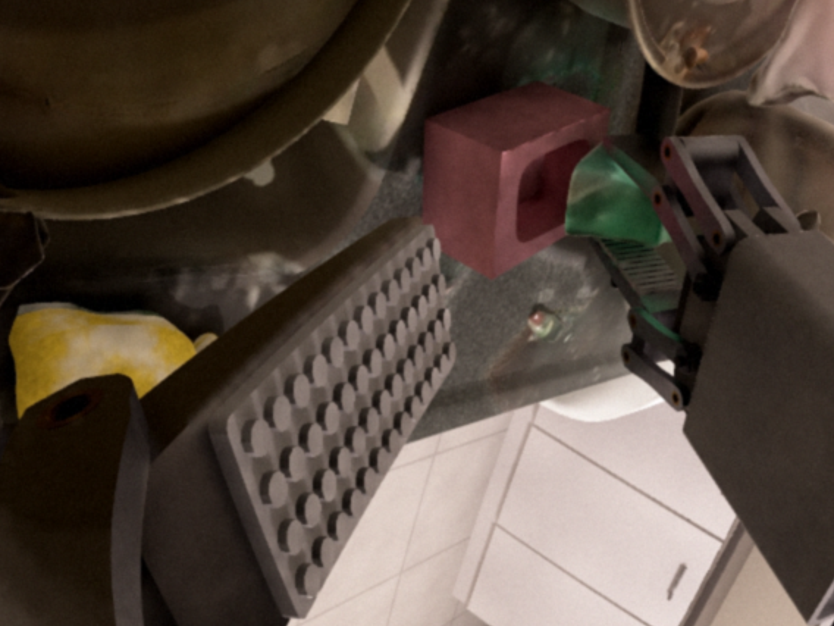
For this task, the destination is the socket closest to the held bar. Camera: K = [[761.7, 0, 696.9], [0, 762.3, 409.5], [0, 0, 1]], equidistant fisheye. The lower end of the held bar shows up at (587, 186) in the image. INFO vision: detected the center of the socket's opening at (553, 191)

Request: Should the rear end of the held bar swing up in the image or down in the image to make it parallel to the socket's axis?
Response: down

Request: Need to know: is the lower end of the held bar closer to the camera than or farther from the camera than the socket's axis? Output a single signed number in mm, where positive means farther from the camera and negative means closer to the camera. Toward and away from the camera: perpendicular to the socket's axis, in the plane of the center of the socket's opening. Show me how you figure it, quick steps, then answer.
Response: Leading end at (587, 186), socket at (553, 191)
Gap along the axis ≈ 6.4 mm
Pushed straight in, it lands at (577, 181)
Its miss has a component of 17.3 px farther from the camera
Scale that way ≈ 1.08 px/mm
Offset = 17.3 / 1.08 = 16.0 mm
Final answer: 16.0

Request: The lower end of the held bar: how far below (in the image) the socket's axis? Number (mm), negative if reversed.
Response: -8.6

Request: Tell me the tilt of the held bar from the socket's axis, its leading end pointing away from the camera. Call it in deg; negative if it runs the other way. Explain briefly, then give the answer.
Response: Leading end at (587, 186)
30 mm back along its center line: (647, 205)
If it were straight, that would be at (640, 211)
The difference has a component of 5.0 px farther from the camera
At about 0.9 px/mm, that's 5.0 / 0.9 = 5.6 mm
Its rear end leans asin(5.6 / 30) = 11° that way, so its leading end points closer to the camera
Final answer: -11

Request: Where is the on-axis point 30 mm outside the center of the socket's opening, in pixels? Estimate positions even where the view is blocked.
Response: (606, 216)

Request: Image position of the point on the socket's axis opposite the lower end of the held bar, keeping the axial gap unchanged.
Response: (564, 196)

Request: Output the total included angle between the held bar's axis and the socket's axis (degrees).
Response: 13
